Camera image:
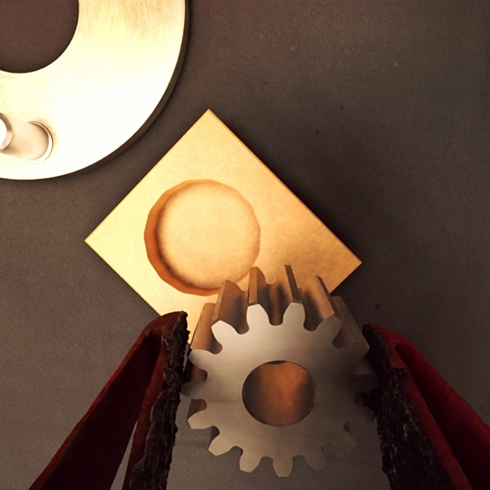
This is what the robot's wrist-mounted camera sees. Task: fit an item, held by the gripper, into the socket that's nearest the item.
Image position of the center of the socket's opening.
x=201, y=238
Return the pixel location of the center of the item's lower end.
x=273, y=338
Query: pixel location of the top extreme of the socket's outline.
x=201, y=178
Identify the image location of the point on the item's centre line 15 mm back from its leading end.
x=276, y=368
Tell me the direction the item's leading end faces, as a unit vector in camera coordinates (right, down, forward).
[0.02, -0.24, 0.97]
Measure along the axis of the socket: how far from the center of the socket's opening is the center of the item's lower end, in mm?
Unclear when looking along the axis: about 29 to 45 mm. A side view would help.
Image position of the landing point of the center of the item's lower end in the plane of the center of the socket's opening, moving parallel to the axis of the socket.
x=271, y=305
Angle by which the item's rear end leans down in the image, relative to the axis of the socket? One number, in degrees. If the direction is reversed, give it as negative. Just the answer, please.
+9
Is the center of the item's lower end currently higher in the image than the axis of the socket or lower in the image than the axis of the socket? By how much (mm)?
24.8 mm lower
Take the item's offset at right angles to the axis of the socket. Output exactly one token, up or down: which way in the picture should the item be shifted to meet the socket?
up
